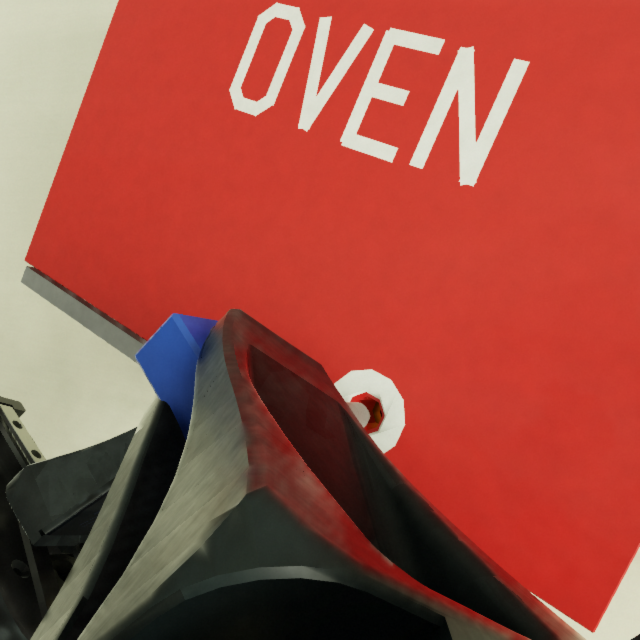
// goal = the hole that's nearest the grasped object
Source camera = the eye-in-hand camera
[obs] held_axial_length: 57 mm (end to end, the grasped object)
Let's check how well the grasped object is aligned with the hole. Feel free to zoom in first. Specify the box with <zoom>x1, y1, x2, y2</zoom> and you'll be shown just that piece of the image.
<zoom>310, 360, 410, 460</zoom>
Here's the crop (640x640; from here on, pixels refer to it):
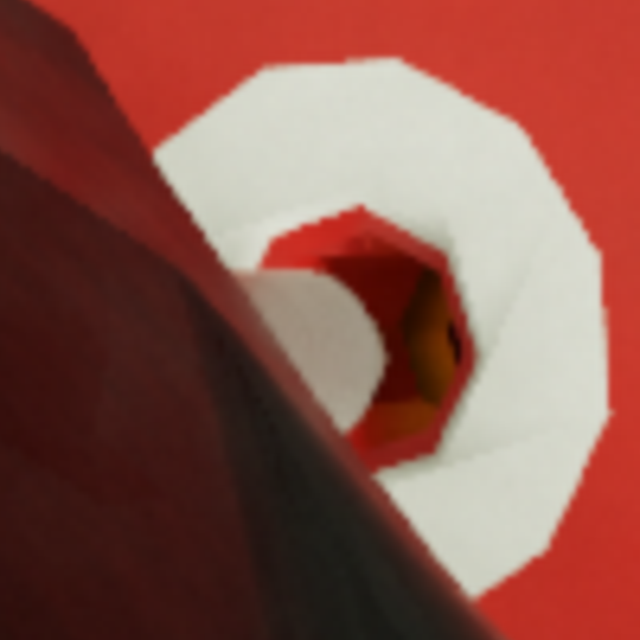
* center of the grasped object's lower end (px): [360, 355]
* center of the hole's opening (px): [344, 343]
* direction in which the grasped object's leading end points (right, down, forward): [0.48, 0.11, 0.87]
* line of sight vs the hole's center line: 26°
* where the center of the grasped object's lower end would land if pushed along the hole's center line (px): [385, 353]

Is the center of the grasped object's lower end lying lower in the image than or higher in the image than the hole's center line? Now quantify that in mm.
lower, 0.5 mm

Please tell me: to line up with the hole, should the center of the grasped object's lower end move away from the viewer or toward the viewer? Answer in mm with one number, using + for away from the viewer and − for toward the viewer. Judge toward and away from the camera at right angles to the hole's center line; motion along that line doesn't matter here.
1.6

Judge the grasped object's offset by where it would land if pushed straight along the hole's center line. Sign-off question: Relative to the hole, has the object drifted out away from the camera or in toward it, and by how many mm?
In toward the camera, 1.6 mm

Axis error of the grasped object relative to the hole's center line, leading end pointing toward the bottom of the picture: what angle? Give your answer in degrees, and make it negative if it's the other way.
1
